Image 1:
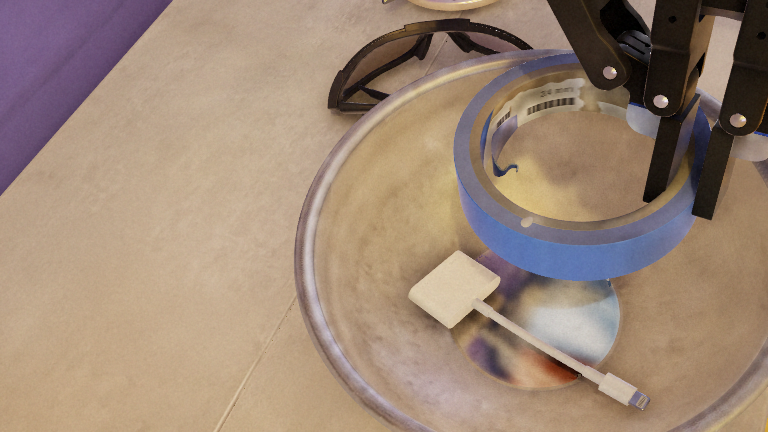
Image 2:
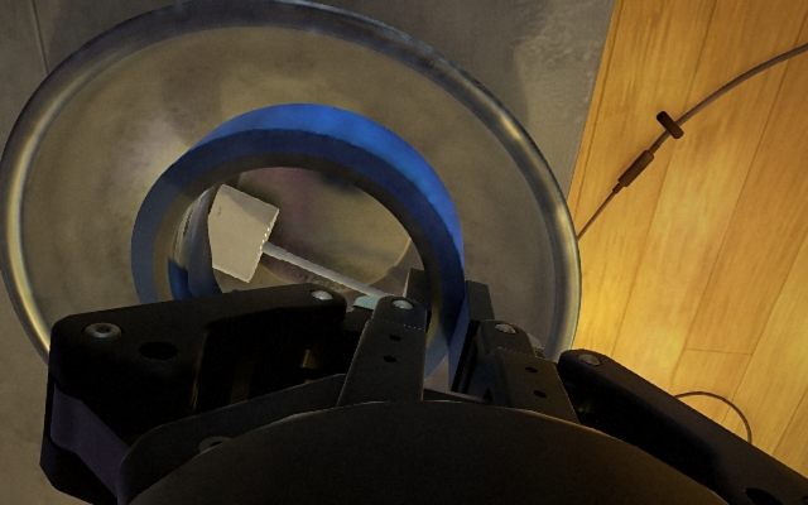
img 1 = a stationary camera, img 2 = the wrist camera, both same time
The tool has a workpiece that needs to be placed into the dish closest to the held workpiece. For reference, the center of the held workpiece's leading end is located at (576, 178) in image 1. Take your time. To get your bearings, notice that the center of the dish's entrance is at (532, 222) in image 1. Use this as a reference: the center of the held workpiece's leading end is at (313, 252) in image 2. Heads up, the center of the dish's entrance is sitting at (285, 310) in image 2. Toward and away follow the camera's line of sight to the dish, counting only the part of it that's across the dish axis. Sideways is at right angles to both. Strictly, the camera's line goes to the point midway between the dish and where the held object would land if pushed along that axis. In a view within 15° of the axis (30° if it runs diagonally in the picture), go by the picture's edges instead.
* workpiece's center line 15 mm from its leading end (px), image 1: (577, 155)
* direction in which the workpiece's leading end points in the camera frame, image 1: [0.17, 0.57, 0.80]
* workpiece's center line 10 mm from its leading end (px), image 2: (307, 267)
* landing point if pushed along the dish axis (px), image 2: (314, 250)
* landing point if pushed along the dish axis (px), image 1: (575, 180)

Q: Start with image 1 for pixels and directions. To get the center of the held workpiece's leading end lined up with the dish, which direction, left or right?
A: left

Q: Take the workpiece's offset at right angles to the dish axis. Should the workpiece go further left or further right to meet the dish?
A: left

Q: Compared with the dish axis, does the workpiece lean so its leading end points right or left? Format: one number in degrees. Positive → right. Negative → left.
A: 0

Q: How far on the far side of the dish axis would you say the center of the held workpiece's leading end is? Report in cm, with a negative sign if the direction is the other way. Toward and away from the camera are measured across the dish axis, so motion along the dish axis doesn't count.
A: 2.10

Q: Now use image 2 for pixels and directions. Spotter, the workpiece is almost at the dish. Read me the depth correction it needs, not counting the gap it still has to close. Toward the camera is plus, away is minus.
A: -26.7 mm
